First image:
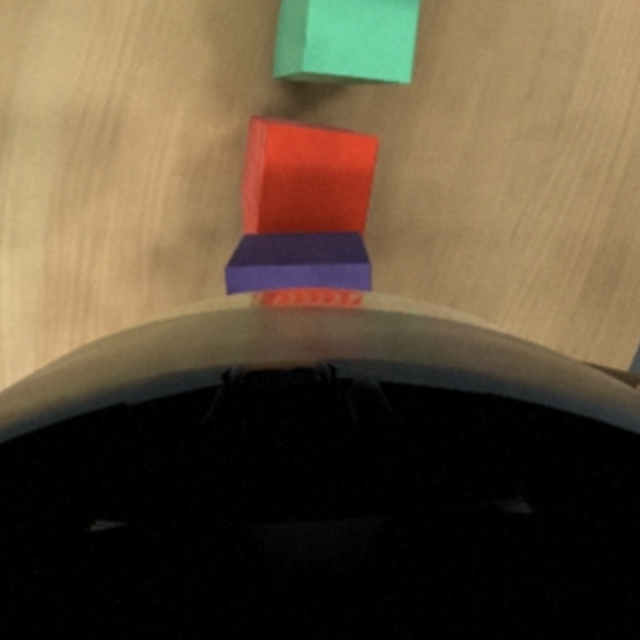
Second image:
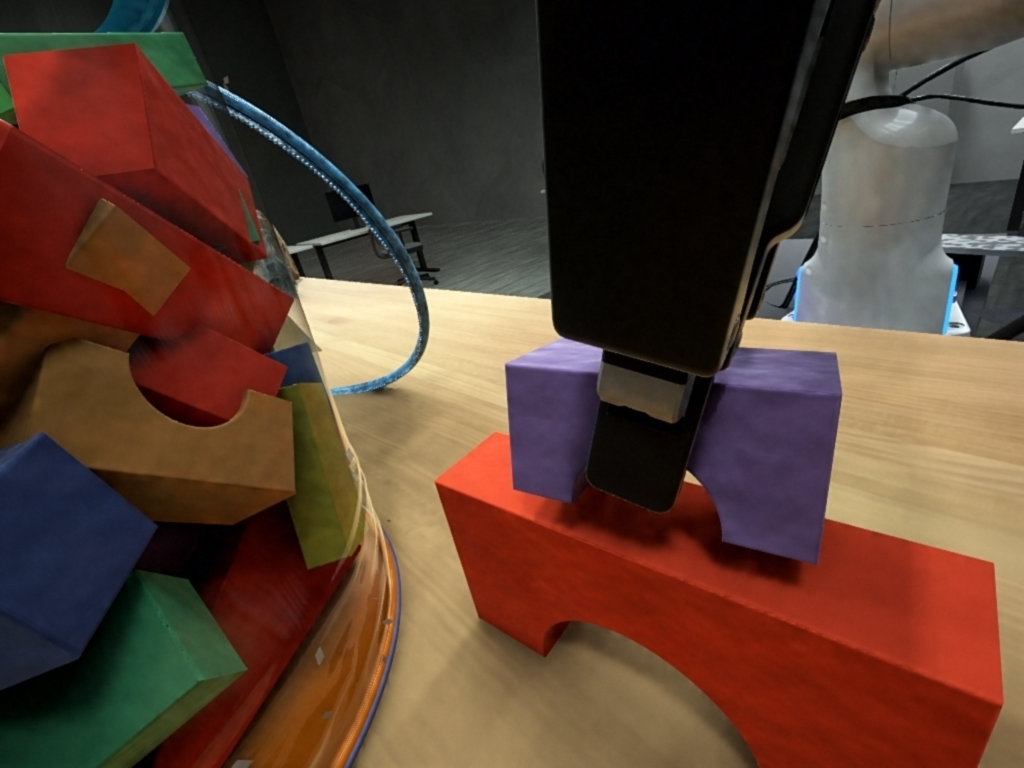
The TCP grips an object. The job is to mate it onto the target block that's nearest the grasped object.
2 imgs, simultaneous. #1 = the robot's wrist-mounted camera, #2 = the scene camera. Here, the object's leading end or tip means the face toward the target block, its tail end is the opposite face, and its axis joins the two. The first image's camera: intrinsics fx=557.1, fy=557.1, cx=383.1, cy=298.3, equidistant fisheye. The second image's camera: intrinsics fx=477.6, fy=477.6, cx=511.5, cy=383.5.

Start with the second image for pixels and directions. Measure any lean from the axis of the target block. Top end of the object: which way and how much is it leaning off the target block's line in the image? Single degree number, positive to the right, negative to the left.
5°
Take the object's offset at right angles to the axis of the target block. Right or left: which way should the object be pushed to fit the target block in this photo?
It should be pushed to the left.
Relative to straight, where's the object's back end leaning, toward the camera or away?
It's leaning away from the camera.
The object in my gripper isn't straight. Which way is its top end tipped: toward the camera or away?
Away from the camera.
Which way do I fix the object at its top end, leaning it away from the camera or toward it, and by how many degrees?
Toward the camera, 10°
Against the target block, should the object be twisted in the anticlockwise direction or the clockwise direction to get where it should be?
clockwise
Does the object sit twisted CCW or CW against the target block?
It sits twisted 9° CCW.
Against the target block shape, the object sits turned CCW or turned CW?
CCW
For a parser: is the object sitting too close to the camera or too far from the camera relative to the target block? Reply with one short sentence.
It is too close to the camera.
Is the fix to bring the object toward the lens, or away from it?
Away from the lens, 2.6 mm.
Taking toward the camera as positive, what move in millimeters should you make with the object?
-2.6 mm
